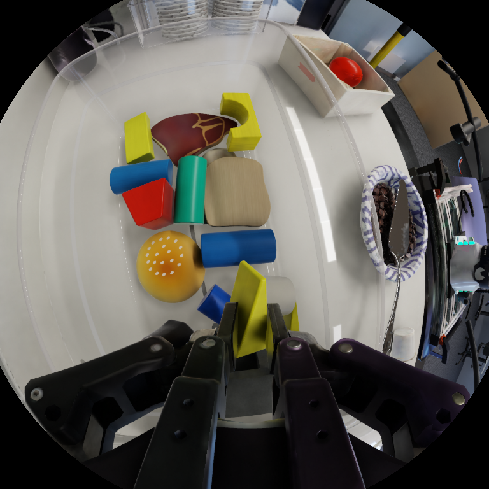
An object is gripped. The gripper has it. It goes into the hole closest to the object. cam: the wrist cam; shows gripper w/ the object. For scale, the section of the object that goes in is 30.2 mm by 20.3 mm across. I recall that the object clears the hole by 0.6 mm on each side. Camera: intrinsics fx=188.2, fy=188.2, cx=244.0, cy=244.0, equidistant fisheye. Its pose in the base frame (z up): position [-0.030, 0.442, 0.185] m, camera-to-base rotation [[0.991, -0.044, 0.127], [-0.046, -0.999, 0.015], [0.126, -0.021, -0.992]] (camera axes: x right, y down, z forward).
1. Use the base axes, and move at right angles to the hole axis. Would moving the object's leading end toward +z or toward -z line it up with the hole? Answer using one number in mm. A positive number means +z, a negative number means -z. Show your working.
Move to the right ≈ -2.9 mm, along [1.00, 0.08, 0.04]
Move away from the viewer ≈ 2.7 mm, along [0.04, 0.00, -1.00]
z: -2.9 × 0.04 + 2.7 × -1.0 = -2.8 mm
So: -2.8
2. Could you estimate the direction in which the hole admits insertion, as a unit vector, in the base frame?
[0.08, -1.00, 0.00]
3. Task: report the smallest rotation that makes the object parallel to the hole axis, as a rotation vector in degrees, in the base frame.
[-16, -1, 0]
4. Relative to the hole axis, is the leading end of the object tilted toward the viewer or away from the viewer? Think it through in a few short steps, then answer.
If it were straight, the object would be seen about 62° from end-on
It's seen about 46° from end-on
Its back end leans 62 - 46 = 16° toward the viewer, so its leading end points away from the viewer
So: away
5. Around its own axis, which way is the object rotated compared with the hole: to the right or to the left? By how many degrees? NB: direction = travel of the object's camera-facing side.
16° right
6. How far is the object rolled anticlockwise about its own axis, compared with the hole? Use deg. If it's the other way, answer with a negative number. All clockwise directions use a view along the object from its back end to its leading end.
16
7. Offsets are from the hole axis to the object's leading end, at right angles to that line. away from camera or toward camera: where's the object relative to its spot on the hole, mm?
toward camera, 2.7 mm
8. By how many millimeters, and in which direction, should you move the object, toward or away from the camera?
2.7 mm away from the camera
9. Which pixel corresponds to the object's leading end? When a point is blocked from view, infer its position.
(243, 338)
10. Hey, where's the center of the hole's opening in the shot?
(241, 357)
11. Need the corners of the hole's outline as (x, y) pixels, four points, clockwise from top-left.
(226, 347), (254, 344), (260, 368), (225, 372)
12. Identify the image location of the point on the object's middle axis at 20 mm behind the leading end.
(240, 314)
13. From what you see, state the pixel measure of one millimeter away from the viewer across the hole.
0.8
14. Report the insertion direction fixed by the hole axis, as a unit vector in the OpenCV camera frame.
[0.12, 0.99, -0.01]
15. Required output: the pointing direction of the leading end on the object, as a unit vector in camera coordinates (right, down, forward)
[0.09, 0.96, 0.26]
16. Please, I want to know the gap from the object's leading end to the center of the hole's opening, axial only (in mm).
16.3
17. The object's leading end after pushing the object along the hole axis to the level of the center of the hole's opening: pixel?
(246, 358)
